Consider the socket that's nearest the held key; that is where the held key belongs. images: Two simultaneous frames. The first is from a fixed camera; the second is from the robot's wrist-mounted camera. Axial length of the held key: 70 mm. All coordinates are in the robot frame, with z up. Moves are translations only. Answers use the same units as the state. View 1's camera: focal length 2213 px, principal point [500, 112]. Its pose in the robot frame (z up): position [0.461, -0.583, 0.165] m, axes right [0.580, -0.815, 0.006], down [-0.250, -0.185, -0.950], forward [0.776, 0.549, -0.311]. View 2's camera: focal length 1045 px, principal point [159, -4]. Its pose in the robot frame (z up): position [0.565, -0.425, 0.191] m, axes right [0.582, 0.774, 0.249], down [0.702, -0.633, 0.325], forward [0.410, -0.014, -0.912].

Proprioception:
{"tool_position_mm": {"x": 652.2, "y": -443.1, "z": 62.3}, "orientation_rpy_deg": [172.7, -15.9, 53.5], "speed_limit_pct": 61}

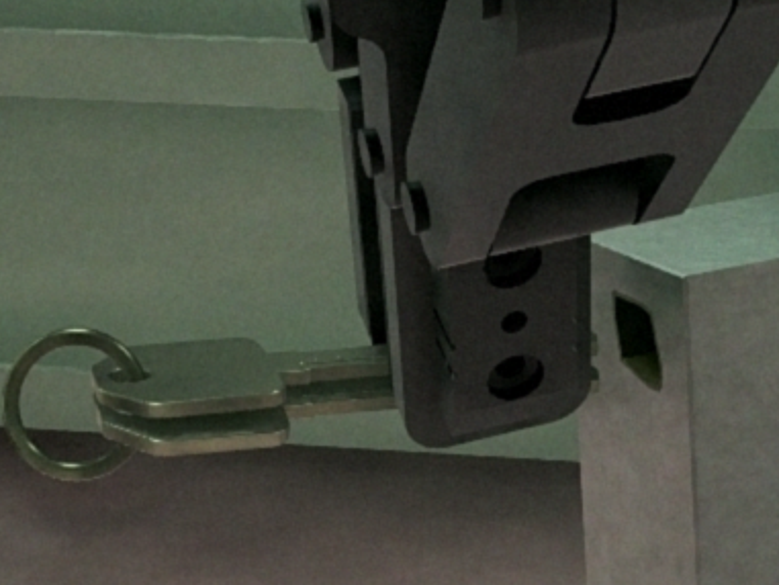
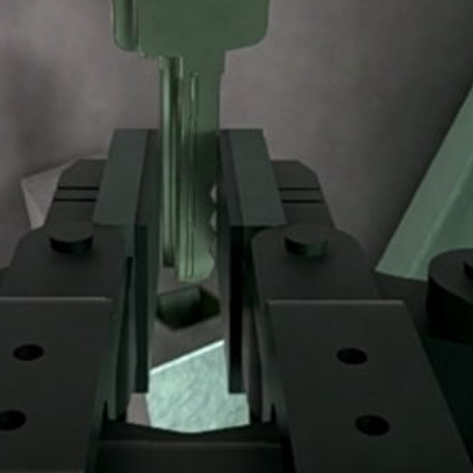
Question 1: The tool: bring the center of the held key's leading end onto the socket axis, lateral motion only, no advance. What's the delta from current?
{"x": -0.6, "y": -1.2, "z": 2.0}
